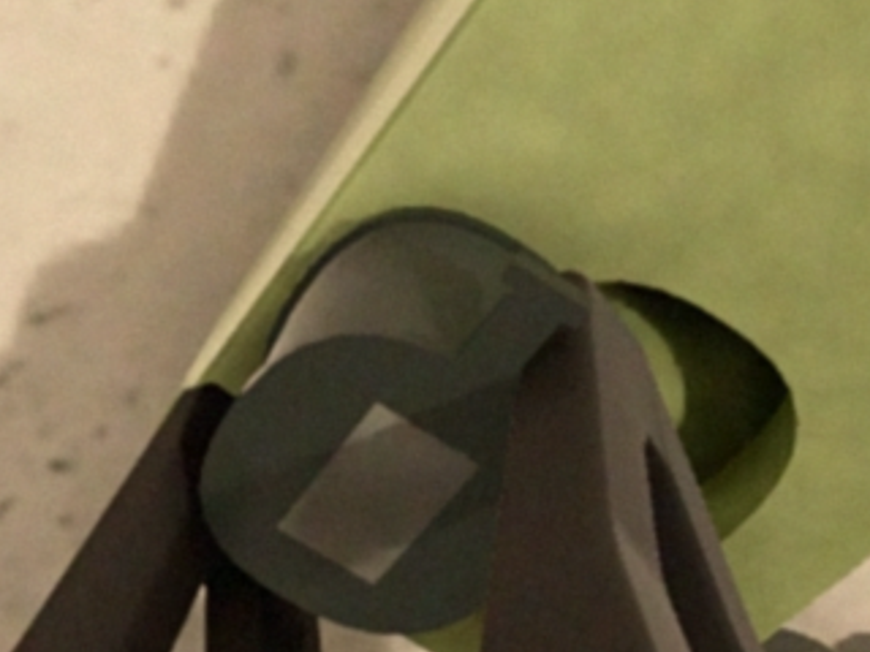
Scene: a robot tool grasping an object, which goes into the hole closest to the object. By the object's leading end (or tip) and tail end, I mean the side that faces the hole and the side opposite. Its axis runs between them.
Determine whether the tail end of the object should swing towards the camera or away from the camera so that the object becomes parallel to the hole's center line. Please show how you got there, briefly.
If it were straight, the object would be seen about 37° from end-on
It's seen about 38° from end-on
Its tail end leans 38 - 37 = 1° away from the camera, so its leading end points towards the camera
Answer: towards

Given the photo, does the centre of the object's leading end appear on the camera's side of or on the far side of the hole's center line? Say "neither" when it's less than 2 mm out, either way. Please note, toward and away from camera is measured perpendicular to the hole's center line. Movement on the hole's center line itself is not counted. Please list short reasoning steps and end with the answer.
Leading end at (426, 357), hole at (604, 445)
Gap along the axis ≈ 0.4 mm
Pushed straight in, it lands at (427, 355)
Its miss has a component of 43.6 px towards the camera
Scale that way ≈ 8.3 px/mm
Offset = 43.6 / 8.3 = 5.3 mm
Answer: camera's side
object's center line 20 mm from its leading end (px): (376, 495)
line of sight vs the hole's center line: 38 degrees
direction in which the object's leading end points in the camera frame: [0.21, -0.58, 0.79]
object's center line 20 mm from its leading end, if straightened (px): (379, 490)
